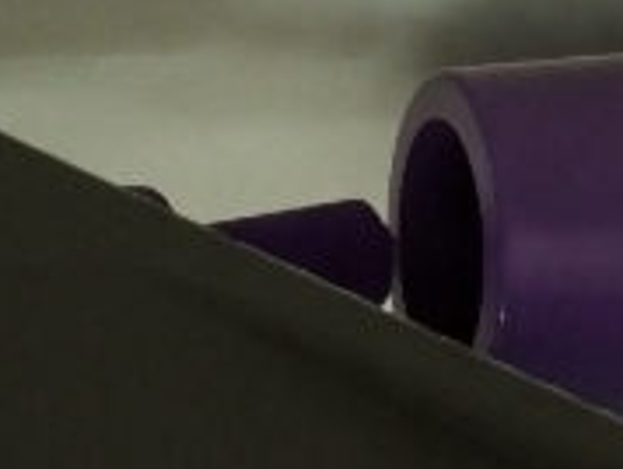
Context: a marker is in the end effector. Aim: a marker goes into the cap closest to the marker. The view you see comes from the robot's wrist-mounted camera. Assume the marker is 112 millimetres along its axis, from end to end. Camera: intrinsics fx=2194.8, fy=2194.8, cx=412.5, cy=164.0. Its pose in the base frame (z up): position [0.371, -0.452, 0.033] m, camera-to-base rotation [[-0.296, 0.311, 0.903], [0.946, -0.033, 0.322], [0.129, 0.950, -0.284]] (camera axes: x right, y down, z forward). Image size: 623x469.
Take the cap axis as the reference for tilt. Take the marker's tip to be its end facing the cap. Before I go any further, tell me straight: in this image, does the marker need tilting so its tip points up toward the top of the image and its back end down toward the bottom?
No

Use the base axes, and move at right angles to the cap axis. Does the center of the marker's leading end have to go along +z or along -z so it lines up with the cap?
+z

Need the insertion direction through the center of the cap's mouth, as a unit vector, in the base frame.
[0.00, 1.00, 0.01]

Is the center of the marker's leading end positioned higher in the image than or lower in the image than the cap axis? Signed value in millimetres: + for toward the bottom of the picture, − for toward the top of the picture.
0

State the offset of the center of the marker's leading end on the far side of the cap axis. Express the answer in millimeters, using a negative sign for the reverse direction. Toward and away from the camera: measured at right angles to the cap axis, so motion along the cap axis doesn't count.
+3

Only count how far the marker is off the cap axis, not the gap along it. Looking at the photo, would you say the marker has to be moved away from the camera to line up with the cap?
No

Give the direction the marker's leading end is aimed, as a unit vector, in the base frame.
[0.18, 0.97, -0.17]

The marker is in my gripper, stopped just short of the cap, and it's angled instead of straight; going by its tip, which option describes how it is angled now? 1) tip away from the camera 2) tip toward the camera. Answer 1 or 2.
1

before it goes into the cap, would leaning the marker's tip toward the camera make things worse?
no

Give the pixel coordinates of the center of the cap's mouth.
(438, 248)

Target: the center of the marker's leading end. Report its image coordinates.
(402, 247)

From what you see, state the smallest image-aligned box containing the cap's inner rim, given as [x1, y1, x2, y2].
[397, 117, 484, 378]

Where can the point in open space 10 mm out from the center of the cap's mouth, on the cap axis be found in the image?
(210, 256)

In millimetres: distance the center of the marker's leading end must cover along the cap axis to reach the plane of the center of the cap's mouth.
1 mm

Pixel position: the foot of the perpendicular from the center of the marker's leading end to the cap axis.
(424, 248)

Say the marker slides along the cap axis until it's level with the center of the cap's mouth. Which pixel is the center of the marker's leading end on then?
(415, 247)
